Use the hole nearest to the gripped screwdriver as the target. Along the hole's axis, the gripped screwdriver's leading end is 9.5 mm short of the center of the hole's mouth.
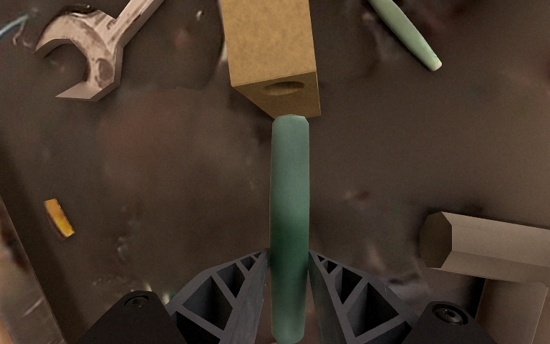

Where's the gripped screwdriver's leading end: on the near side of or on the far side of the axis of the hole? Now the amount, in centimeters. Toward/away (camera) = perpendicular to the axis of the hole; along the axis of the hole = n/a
Far side, 0.16 cm
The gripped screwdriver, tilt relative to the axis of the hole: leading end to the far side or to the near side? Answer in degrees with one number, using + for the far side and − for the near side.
-6
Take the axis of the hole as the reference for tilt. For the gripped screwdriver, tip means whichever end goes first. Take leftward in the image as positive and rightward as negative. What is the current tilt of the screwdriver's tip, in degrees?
-8°
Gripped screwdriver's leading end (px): (290, 114)
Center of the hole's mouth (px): (282, 88)
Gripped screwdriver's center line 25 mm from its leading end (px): (289, 178)
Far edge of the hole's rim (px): (283, 94)
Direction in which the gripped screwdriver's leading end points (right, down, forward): [0.01, -0.99, -0.14]
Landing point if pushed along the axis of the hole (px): (287, 89)
